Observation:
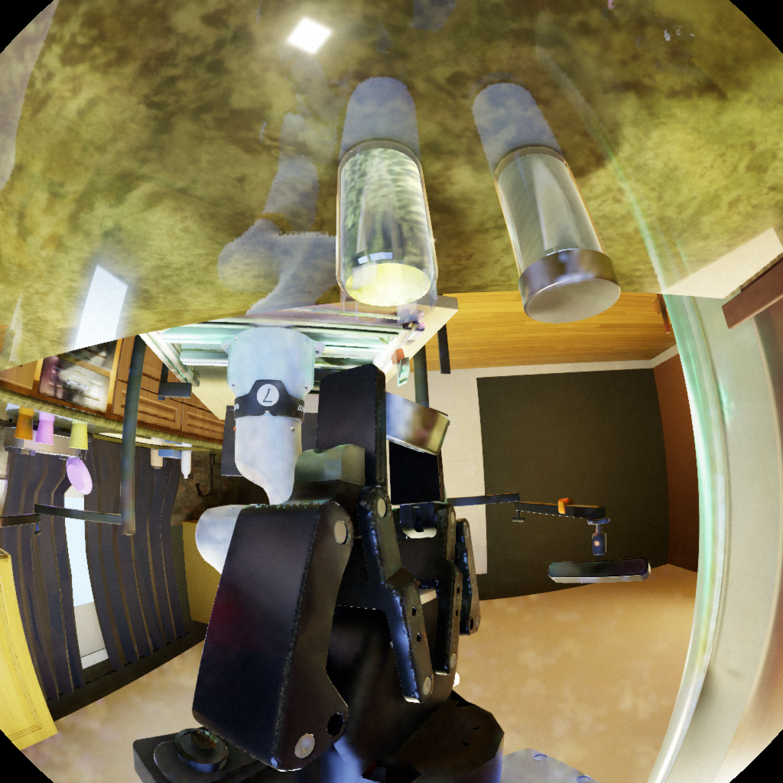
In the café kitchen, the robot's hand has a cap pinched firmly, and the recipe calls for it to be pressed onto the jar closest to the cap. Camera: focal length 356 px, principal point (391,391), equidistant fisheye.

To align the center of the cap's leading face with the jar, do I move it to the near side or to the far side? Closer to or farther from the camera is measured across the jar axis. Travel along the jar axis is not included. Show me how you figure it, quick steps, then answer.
Leading end at (392,402), jar at (388,305)
Gap along the axis ≈ 39.8 mm
Pushed straight on, it lands at (389,307)
Its miss has a component of 2.0 px to the far side
Scale that way ≈ 1.12 px/mm
Offset = 2.0 / 1.12 = 1.8 mm
Answer: near side
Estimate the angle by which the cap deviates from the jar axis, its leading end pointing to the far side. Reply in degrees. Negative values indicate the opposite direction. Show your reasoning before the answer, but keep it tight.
If it were straight, the cap would be seen about 78° from end-on
It's seen about 83° from end-on
Its back end leans 83 - 78 = 5° to the far side, so its leading end points to the near side
Answer: -5
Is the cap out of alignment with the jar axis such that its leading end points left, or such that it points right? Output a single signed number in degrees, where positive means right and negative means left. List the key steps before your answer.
Leading end at (392,402)
10 mm back along its center line: (383,428)
If it were straight, that would be at (393,429)
The difference has a component of 10.1 px left
At about 2.7 px/mm, that's 10.1 / 2.7 = 3.7 mm
Its back end leans asin(3.7 / 10) = 22° that way, so its leading end points right
Answer: 22
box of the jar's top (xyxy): [340, 280, 437, 325]
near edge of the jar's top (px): (387,280)
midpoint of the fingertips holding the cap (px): (387,394)
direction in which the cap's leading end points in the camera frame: [0.34, -0.93, 0.15]
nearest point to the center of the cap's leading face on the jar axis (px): (392,401)
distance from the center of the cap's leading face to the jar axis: 1.8 mm
